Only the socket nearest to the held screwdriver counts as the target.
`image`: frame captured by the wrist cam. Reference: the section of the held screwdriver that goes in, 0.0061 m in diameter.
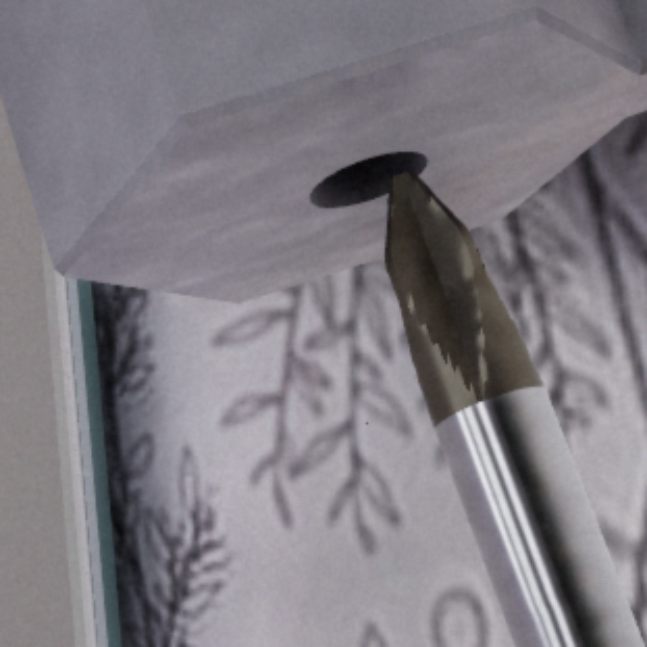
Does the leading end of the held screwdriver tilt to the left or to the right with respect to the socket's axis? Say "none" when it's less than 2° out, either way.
none
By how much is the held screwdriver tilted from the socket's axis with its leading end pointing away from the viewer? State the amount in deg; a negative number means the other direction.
-0.9
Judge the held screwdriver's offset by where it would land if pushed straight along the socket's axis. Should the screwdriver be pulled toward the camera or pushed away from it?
pushed
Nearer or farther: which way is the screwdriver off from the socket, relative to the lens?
Nearer
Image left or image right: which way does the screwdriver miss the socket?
Image right
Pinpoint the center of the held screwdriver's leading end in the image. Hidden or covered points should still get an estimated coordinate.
(402, 177)
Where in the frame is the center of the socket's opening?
(368, 180)
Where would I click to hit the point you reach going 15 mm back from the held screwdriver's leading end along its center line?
(501, 440)
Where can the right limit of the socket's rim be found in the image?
(427, 159)
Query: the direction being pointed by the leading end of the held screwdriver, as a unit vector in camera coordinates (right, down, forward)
[-0.35, -0.91, 0.22]
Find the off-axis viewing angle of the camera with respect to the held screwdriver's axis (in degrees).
72.4
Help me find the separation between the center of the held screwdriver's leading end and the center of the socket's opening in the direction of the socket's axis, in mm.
3
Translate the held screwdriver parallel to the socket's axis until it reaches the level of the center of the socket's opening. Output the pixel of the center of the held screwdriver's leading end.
(384, 128)
